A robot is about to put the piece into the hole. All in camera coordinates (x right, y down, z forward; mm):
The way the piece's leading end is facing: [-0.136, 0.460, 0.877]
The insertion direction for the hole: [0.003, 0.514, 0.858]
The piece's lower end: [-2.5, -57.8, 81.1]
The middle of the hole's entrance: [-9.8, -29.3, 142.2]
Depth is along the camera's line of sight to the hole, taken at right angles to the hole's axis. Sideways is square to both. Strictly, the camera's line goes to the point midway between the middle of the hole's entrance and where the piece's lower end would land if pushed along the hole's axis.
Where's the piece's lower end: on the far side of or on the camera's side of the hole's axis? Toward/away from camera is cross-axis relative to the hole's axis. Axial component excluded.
camera's side
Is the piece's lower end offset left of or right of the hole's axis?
right
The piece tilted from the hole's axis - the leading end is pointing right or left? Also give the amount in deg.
8° left
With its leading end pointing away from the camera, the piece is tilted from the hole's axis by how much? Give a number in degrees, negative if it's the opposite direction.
4
